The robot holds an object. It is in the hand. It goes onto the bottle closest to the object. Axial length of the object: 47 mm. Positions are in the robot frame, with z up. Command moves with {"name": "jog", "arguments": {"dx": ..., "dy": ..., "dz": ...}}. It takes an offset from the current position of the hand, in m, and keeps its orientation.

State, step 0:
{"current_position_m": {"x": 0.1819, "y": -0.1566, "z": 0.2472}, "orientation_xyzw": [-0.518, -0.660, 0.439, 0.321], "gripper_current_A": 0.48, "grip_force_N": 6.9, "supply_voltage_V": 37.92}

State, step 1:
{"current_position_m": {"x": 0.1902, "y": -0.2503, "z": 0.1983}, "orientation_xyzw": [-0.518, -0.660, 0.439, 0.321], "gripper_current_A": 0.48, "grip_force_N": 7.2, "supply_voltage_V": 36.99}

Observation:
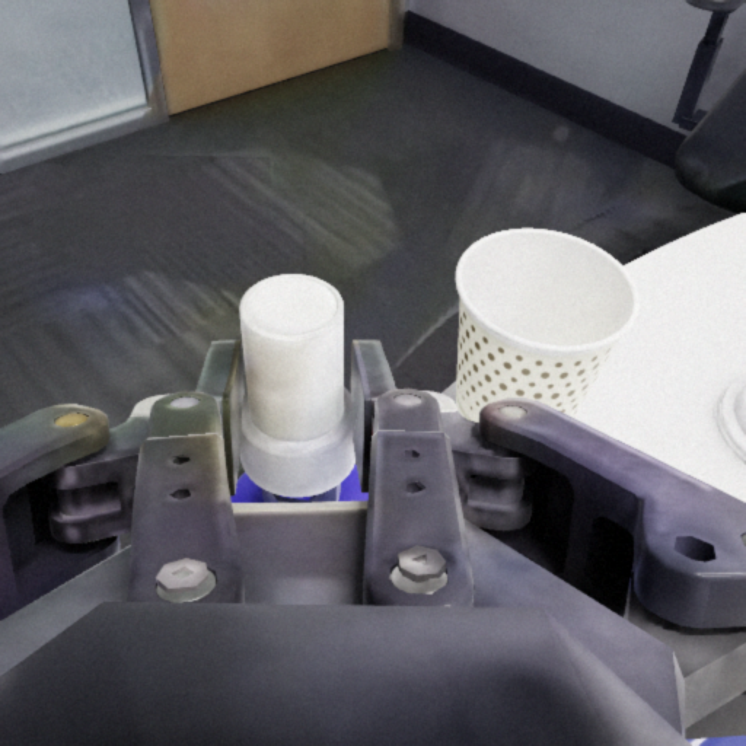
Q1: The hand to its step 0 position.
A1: {"name": "jog", "arguments": {"dx": -0.0083, "dy": 0.0937, "dz": 0.0489}}
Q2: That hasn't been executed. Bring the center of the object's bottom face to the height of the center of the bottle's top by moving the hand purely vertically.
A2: {"name": "jog", "arguments": {"dx": 0.0000, "dy": 0.0000, "dz": -0.0267}}
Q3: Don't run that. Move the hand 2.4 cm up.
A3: {"name": "jog", "arguments": {"dx": 0.0000, "dy": 0.0000, "dz": 0.0240}}
